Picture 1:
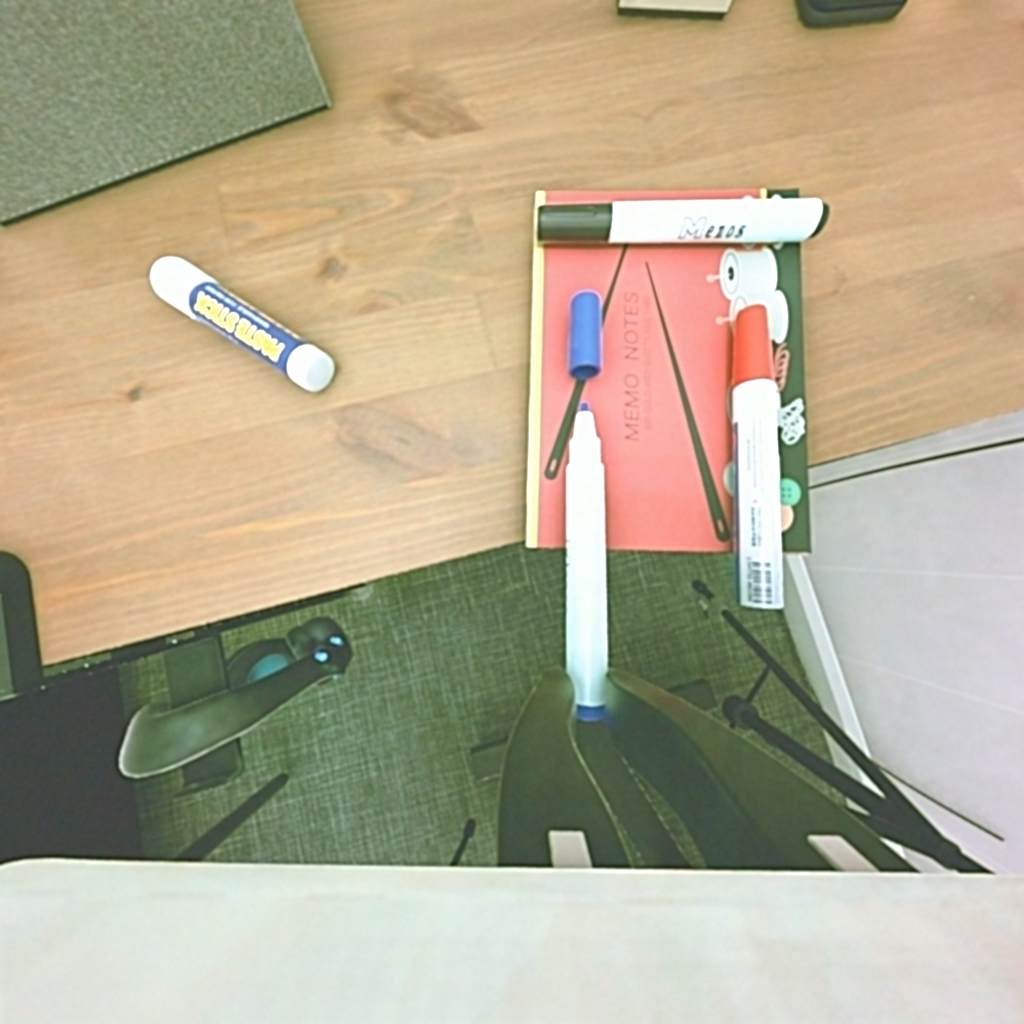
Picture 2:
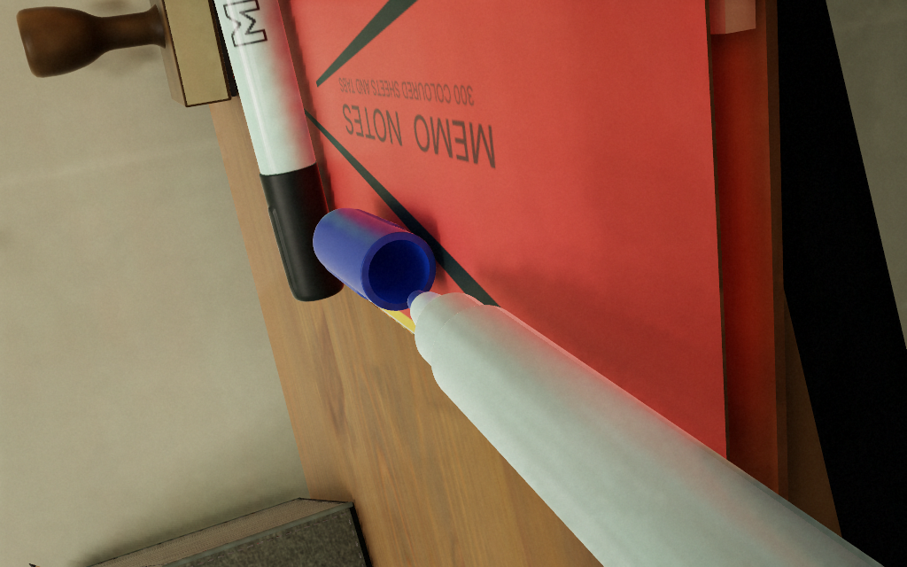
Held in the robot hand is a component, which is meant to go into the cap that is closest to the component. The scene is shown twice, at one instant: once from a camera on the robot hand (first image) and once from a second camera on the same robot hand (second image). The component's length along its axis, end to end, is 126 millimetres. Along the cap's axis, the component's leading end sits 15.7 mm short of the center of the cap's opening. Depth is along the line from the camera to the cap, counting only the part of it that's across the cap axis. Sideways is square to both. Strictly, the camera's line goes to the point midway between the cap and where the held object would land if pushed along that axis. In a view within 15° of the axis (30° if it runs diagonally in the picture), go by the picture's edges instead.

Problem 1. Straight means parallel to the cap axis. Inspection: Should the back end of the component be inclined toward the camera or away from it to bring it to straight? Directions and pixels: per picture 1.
The back end should be inclined 4.7° away from the camera.
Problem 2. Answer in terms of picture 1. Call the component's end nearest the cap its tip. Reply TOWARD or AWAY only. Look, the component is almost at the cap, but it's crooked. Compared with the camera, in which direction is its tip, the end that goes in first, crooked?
AWAY
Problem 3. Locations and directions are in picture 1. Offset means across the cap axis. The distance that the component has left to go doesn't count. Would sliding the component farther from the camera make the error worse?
No
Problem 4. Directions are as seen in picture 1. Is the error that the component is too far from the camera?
No
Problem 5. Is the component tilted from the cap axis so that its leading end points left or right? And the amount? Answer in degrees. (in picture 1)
0.9 degrees left
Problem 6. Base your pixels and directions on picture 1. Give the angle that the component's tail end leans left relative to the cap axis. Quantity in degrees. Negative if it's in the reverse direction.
-0.9
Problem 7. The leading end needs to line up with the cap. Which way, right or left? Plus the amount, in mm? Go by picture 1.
0.0 mm
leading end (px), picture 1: (584, 402)
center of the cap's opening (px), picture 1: (584, 372)
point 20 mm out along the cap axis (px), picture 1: (584, 415)
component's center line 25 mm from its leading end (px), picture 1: (584, 457)
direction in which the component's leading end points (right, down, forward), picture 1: [0.03, -0.98, 0.18]
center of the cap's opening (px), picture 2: (399, 272)
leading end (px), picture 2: (416, 299)
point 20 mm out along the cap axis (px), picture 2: (443, 297)
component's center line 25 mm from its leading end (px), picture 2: (469, 345)
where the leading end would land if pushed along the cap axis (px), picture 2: (384, 279)
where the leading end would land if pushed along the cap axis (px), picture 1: (584, 368)
